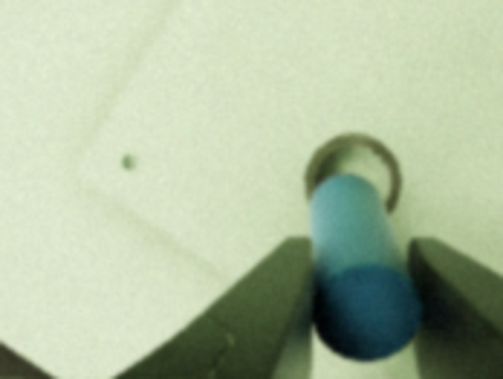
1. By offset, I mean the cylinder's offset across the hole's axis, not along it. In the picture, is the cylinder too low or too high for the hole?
It's too low in the picture.

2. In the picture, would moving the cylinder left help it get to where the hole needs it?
No

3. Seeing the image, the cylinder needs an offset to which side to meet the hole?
The right

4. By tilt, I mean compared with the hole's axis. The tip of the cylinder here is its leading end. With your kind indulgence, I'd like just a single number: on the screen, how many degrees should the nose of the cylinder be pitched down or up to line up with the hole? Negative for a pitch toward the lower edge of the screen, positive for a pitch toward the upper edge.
-14°
